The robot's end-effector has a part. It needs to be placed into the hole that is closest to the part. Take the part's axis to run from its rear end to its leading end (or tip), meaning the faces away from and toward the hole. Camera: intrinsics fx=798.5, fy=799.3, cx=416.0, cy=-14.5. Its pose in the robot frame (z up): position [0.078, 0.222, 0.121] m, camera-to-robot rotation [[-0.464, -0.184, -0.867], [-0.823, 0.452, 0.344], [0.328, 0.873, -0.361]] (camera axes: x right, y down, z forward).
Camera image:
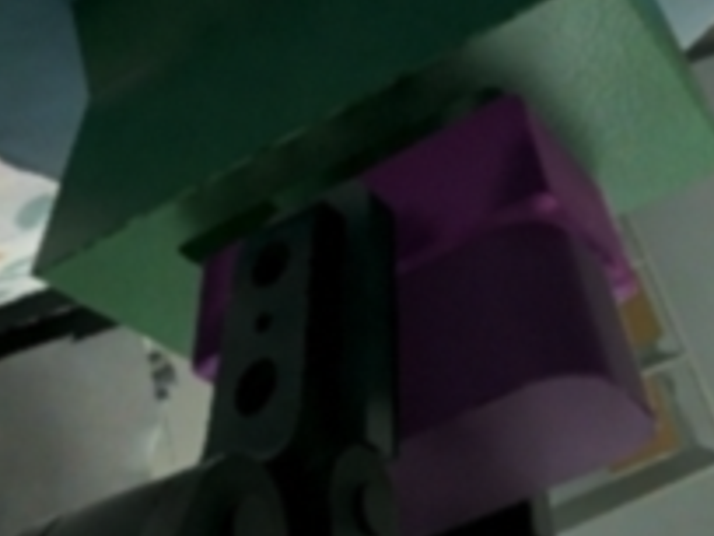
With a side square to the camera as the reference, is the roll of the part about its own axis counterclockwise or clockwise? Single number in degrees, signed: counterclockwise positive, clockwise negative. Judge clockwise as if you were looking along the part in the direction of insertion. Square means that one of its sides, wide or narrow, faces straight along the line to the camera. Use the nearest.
+30.2

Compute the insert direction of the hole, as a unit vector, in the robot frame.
[-0.53, 0.07, -0.84]

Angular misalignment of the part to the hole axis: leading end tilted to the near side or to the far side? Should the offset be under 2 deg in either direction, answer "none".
none

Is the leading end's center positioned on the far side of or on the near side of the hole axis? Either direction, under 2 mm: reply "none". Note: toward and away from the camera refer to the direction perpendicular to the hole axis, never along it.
none

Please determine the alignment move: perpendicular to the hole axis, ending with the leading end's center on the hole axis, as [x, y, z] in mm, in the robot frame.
[1.1, 3.3, -0.5]

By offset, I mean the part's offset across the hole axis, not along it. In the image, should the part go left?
Yes

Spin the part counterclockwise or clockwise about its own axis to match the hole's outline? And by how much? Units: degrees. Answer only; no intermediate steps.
0.4 deg clockwise

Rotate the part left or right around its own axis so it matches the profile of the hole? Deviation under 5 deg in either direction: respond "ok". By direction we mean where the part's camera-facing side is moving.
ok

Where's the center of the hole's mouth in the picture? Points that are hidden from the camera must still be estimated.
(382, 221)

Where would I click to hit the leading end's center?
(402, 228)

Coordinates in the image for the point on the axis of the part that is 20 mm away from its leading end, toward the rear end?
(415, 337)

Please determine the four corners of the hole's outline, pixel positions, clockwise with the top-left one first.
(171, 249), (495, 81), (592, 194), (296, 328)

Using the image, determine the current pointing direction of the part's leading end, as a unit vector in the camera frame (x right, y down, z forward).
[-0.11, -0.59, 0.80]

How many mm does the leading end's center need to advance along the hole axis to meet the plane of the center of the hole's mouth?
2 mm

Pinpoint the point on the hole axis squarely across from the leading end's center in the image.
(383, 232)

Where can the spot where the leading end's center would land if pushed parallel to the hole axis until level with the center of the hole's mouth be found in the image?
(401, 217)
